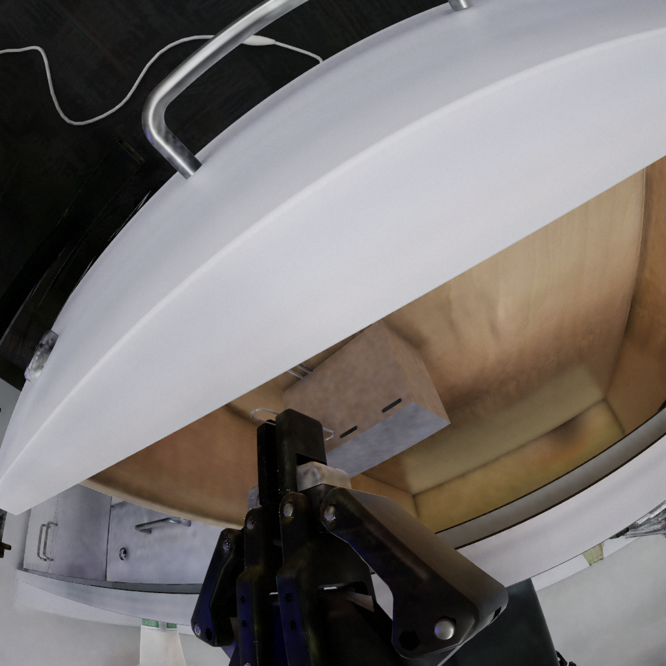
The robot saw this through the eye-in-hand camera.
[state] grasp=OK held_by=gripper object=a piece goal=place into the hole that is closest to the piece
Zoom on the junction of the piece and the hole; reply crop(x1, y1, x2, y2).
crop(290, 400, 390, 500)
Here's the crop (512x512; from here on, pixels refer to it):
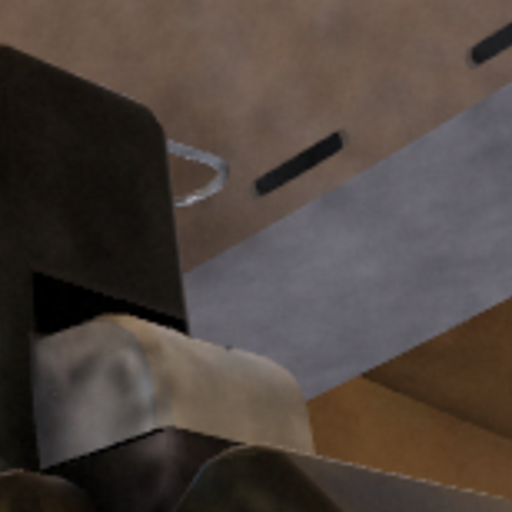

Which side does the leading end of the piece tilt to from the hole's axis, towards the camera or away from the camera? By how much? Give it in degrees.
Away, 2.2°
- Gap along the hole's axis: 9.9 mm
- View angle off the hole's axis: 43.1°
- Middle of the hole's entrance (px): [298, 165]
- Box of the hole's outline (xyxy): [256, 132, 341, 195]
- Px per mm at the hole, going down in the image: 9.8
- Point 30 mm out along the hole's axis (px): [84, 82]
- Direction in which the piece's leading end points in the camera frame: [0.66, 0.41, 0.64]

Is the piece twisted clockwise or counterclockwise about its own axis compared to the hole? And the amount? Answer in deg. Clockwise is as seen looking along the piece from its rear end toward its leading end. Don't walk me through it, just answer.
Clockwise, 0.2°

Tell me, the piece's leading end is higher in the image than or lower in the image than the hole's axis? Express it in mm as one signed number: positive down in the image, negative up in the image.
5.4

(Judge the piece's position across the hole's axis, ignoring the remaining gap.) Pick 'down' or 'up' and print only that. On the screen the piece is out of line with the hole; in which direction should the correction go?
up
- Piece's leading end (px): [212, 191]
